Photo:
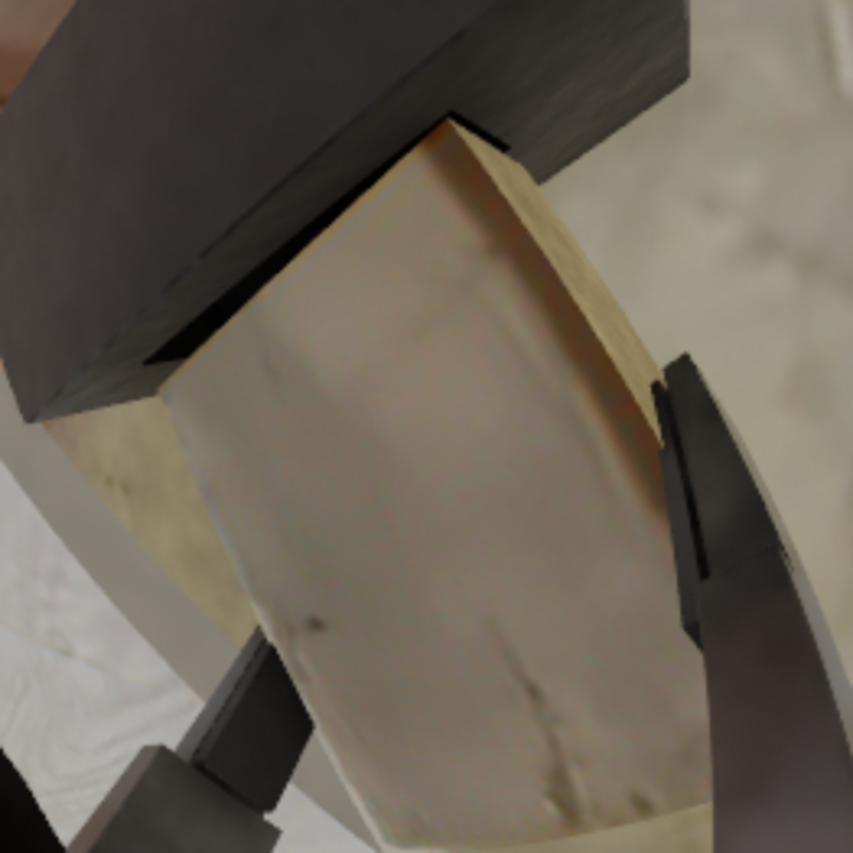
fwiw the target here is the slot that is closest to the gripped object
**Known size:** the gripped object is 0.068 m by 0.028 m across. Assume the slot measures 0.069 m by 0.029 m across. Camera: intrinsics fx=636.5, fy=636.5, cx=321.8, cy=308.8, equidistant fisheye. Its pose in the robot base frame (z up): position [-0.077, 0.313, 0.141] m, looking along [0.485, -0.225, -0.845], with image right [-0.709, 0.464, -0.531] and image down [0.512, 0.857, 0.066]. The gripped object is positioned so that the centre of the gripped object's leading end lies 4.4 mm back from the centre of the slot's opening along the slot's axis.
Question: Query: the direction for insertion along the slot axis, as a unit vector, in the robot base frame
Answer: [0.00, -1.00, 0.00]
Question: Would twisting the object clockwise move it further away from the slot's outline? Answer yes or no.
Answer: No
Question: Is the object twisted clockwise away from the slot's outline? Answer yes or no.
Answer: No
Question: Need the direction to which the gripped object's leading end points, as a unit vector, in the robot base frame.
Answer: [0.06, -0.99, -0.13]
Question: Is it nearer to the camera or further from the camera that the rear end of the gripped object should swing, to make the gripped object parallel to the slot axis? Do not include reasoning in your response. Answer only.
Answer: further
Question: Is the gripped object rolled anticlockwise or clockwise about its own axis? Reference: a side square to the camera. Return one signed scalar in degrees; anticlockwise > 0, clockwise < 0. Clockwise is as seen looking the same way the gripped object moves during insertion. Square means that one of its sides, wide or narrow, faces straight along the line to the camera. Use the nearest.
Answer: 29.6
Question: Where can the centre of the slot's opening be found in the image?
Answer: (318, 258)
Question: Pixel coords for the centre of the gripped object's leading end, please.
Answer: (332, 281)
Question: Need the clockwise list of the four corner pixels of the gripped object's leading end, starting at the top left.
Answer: (157, 389), (447, 117), (522, 166), (263, 380)
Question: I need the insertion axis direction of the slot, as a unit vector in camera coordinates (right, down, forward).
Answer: [-0.46, -0.86, 0.23]
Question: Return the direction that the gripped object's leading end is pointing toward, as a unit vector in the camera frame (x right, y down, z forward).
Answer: [-0.43, -0.83, 0.36]
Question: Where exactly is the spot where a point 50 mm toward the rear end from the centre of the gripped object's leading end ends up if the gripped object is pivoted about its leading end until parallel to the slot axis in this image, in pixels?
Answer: (480, 551)
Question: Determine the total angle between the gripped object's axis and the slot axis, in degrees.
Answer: 8.1°
